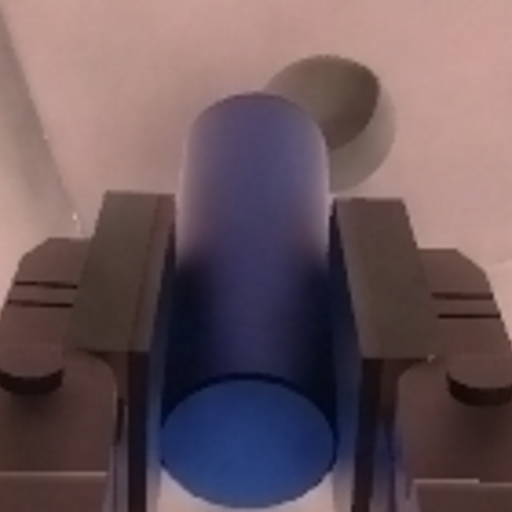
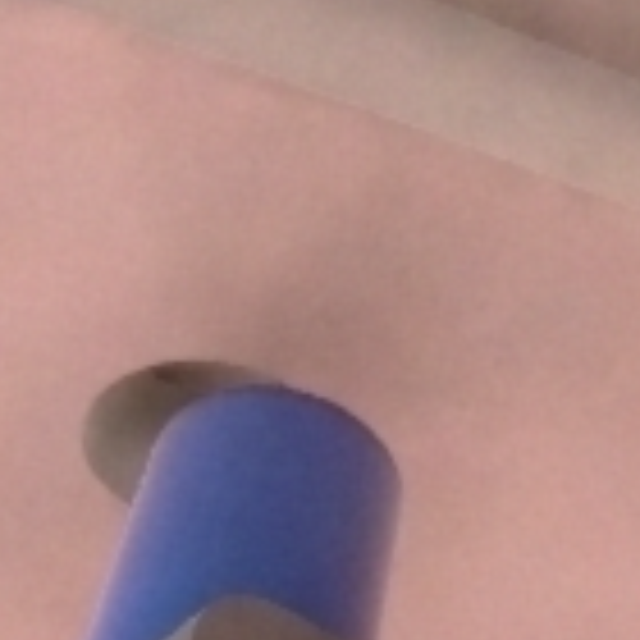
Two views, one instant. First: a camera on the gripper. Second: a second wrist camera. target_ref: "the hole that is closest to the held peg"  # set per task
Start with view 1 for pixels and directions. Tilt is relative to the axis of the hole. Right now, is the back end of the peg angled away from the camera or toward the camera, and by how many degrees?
Away from the camera, 9 degrees
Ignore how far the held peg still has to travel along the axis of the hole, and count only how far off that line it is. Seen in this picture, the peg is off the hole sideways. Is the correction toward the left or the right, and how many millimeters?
Toward the right, 8 mm
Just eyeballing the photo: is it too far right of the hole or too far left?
It's too far left.
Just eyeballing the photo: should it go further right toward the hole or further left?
It should go further right.
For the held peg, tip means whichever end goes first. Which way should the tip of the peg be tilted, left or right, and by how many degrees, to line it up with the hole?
Left, 7 degrees
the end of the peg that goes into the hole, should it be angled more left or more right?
left
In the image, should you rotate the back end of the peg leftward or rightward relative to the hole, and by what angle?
Rightward, 7°
